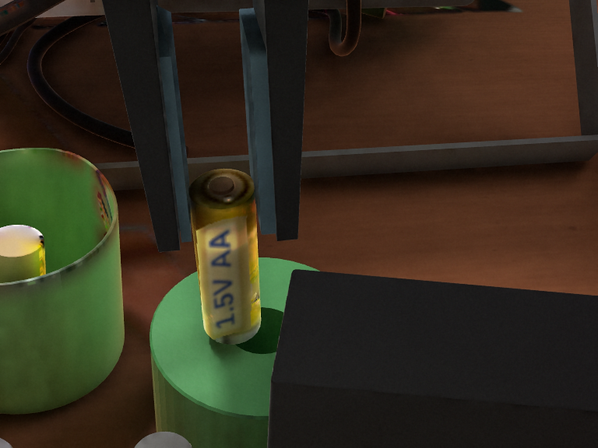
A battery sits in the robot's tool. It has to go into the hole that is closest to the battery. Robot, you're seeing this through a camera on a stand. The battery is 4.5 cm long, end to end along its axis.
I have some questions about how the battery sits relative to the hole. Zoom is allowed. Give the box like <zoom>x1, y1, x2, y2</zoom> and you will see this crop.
<zoom>90, 90, 380, 380</zoom>
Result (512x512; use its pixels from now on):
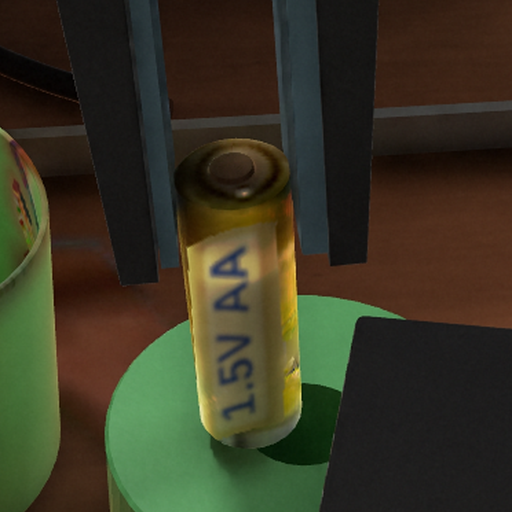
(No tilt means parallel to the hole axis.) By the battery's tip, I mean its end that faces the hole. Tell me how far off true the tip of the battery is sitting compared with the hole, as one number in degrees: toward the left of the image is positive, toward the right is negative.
-4°
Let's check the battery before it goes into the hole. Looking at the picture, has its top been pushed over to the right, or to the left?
Left
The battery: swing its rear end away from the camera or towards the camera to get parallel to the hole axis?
away
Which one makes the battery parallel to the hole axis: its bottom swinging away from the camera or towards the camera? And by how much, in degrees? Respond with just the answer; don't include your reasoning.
towards, 4 degrees
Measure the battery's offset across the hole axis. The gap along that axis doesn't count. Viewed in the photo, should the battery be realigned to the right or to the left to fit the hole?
Right
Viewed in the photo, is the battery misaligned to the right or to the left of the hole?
Left
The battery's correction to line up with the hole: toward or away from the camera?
Away
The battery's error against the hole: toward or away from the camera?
Toward
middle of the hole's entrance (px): (303, 421)
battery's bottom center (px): (251, 411)
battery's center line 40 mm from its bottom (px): (233, 198)
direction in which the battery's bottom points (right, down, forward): [0.00, 0.73, 0.68]
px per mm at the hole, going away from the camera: 5.0
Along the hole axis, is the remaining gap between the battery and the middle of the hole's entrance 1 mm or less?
no
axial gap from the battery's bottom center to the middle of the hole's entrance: 4 mm
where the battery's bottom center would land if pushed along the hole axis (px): (250, 430)
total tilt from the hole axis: 6 degrees
